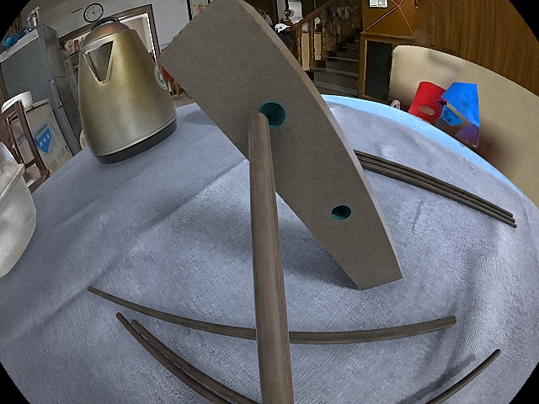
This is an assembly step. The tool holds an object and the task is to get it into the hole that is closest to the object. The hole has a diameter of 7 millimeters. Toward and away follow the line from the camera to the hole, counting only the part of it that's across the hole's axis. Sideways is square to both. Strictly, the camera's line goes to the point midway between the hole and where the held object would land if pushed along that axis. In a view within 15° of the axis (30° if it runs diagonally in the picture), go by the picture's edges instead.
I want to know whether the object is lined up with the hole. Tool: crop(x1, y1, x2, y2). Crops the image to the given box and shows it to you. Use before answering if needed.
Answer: crop(170, 40, 340, 210)
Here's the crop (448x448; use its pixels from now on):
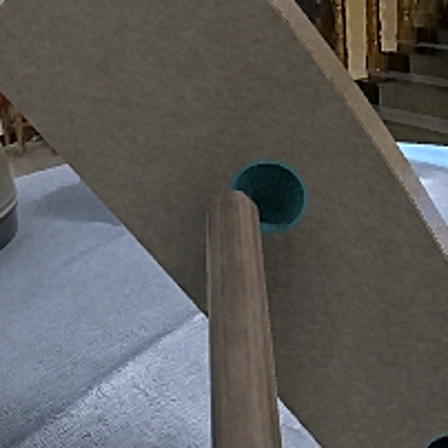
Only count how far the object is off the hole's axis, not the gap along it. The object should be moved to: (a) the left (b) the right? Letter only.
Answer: b
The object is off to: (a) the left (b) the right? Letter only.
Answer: a
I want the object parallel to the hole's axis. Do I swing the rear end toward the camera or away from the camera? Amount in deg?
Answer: Toward, 17°
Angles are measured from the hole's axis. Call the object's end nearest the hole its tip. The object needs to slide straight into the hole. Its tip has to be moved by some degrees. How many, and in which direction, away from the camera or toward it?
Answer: 17 degrees, away from the camera.
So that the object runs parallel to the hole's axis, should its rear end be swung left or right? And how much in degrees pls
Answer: Left, 18°
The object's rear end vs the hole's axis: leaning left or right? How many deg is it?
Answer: Right, 18°
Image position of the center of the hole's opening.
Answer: (268,197)
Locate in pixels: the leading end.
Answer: (232,203)
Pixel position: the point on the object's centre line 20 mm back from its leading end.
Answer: (243,390)
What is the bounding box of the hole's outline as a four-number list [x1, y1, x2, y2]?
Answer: [232, 163, 304, 230]
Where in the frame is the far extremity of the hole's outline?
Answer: (254,227)
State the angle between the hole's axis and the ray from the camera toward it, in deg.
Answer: 20°
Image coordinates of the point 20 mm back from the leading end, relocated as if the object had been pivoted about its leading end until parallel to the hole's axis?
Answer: (179,312)
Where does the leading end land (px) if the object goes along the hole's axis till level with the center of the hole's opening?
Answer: (238,190)
